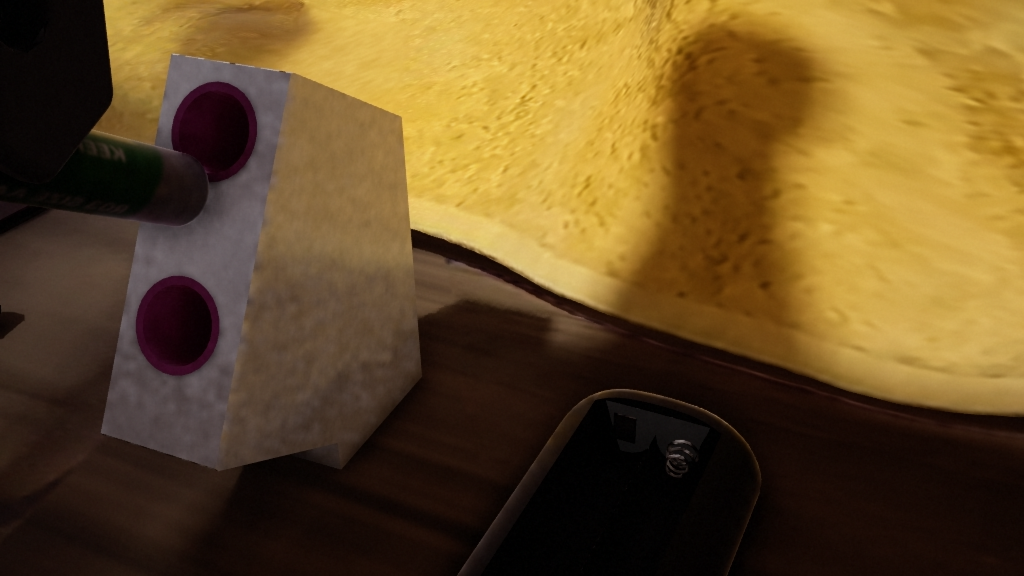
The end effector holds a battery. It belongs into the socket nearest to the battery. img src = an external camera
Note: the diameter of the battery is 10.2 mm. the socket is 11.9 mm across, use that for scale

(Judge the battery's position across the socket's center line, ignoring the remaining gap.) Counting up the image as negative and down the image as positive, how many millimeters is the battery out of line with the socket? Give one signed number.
+9.1 mm

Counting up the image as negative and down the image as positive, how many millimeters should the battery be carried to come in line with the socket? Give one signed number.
-9.1 mm
